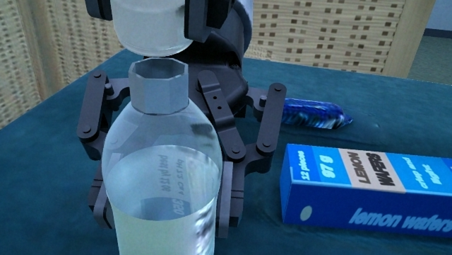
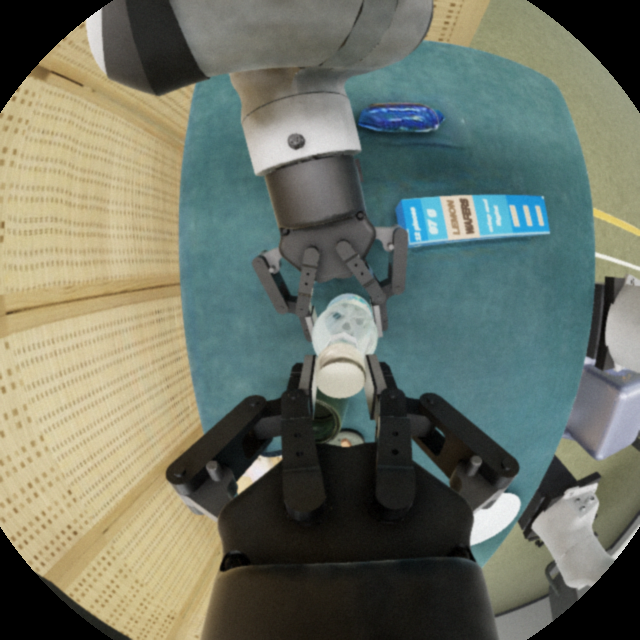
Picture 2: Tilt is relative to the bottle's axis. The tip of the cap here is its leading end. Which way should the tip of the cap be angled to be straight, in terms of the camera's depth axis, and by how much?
Away from the camera, 16°
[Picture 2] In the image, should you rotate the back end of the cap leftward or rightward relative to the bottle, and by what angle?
Leftward, 9°
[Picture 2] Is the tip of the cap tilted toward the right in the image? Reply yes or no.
no
